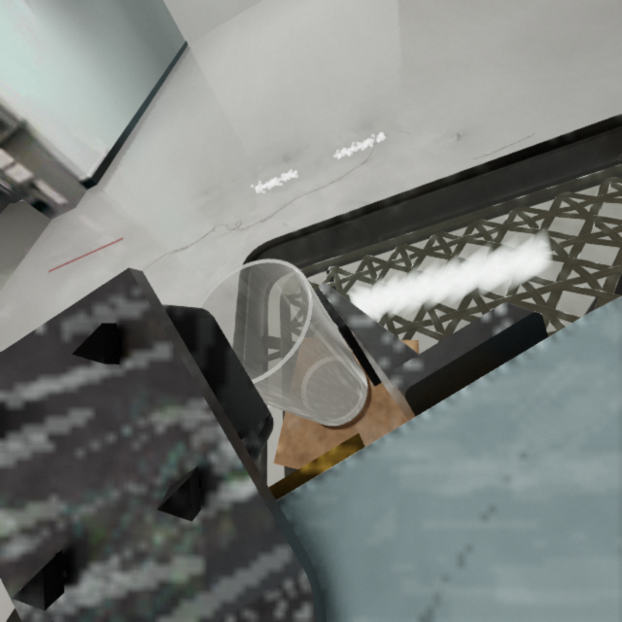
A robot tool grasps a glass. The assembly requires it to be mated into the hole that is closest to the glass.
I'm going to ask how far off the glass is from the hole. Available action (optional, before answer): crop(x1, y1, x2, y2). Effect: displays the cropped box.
crop(190, 250, 430, 490)
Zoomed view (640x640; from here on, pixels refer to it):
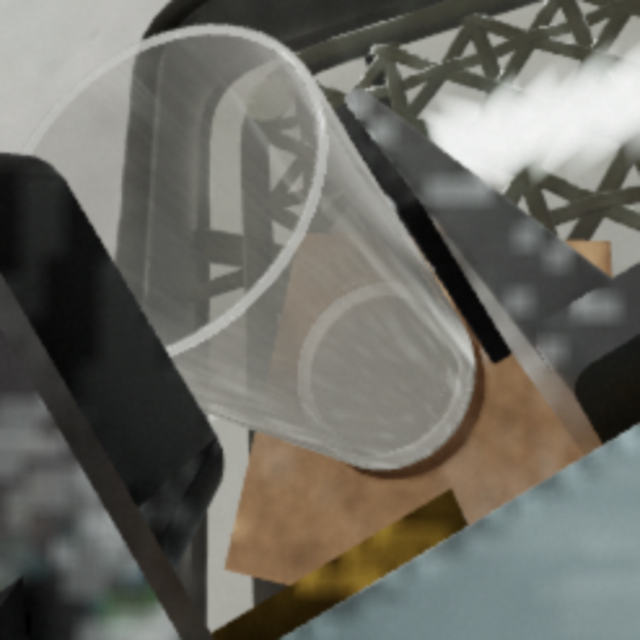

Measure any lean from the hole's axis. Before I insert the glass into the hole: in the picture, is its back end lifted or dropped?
Dropped

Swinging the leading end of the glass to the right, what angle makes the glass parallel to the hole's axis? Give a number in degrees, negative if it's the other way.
-1
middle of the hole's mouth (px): [392, 380]
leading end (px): [384, 371]
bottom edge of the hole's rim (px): [397, 479]
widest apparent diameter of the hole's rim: 187 px
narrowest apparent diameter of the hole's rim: 176 px
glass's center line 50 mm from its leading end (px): [321, 319]
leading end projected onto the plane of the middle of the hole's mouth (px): [392, 380]
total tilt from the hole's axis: 2 deg
